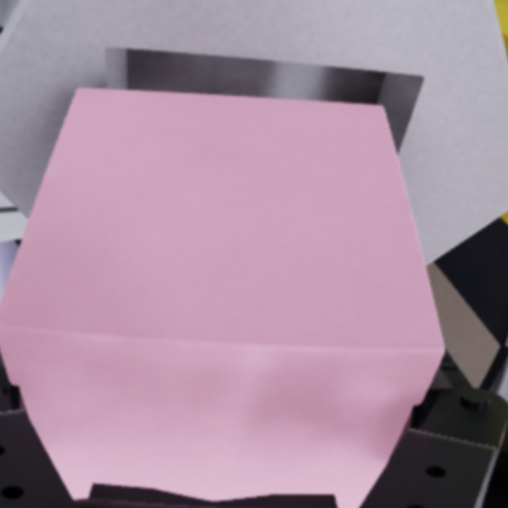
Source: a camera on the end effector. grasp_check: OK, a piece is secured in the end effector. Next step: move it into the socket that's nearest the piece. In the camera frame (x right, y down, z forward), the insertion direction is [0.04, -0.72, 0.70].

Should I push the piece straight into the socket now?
No. Swing the piece's back end 9 deg farther from the camera, pivoting on its leading end. Shift the piece 6.7 mm right and 5.0 mm closer to the camera. Then slide it straight in.
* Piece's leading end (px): (223,211)
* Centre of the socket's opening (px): (251,170)
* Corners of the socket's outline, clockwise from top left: (104,46), (425,76), (358,261), (116,242)
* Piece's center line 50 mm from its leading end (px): (215,374)
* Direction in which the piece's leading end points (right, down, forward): [0.02, -0.60, 0.80]
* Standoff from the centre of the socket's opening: 10.0 mm
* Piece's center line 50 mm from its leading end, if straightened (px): (212,393)
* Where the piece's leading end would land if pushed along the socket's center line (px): (224,182)
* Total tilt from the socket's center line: 9 deg
